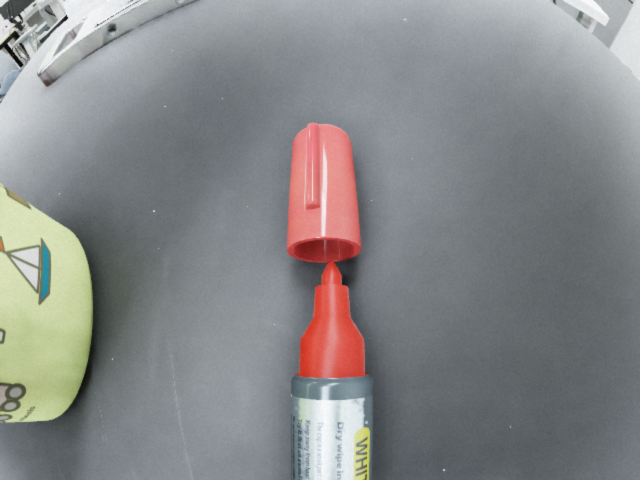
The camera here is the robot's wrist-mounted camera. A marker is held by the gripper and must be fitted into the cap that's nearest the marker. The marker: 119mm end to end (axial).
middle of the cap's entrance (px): x=324, y=251
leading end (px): x=331, y=262
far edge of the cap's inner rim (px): x=324, y=261
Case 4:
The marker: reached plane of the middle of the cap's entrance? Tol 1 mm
no
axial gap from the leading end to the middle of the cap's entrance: 2.7 mm
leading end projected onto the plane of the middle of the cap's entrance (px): x=331, y=251
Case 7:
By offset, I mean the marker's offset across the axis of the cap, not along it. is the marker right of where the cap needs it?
yes
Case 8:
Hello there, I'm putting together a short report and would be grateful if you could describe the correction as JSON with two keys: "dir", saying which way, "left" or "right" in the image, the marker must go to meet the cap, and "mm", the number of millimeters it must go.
{"dir": "left", "mm": 1.7}
